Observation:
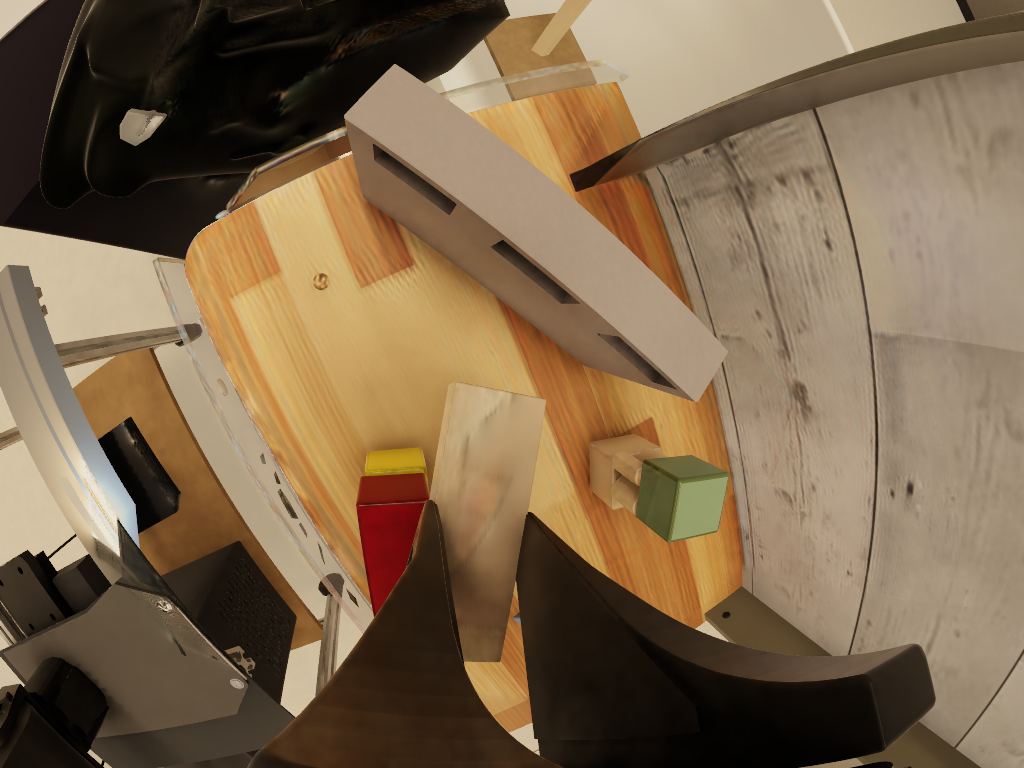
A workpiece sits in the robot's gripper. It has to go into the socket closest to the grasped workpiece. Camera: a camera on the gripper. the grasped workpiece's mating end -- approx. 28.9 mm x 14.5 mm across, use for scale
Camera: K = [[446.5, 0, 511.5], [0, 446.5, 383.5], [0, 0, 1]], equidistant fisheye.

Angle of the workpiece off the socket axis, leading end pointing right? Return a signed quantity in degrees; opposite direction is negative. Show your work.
Leading end at (496, 391)
50 mm back along its center line: (470, 545)
If it were straight, that would be at (408, 514)
The difference has a component of 66.1 px right
At about 3.09 px/mm, that's 66.1 / 3.09 = 21.4 mm
Its tail end leans asin(21.4 / 50) = 25° that way, so its leading end points left
Answer: -25
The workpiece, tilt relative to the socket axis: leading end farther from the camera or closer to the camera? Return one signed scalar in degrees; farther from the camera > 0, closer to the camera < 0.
8
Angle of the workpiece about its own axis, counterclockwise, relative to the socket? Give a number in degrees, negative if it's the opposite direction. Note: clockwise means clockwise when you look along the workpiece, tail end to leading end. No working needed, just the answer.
4
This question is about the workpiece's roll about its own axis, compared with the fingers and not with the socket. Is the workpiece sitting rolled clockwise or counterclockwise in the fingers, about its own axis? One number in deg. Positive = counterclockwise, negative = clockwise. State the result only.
-1
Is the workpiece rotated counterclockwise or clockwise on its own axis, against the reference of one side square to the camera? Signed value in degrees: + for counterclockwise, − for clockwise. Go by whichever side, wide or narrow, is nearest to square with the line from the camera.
-14
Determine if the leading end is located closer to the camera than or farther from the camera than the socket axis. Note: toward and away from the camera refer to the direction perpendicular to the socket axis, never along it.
Farther
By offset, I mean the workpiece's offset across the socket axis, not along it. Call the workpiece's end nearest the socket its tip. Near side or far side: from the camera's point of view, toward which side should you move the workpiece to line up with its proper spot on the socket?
Near side
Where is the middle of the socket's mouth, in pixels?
(534, 274)
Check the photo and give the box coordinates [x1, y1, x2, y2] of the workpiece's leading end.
[448, 380, 547, 400]
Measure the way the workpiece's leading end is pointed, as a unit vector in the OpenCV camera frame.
[0.17, -0.98, 0.11]
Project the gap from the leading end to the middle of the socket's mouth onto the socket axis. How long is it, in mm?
36.6 mm
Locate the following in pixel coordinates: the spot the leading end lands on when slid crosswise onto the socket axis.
(465, 369)
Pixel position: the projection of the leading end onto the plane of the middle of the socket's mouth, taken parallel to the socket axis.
(563, 298)
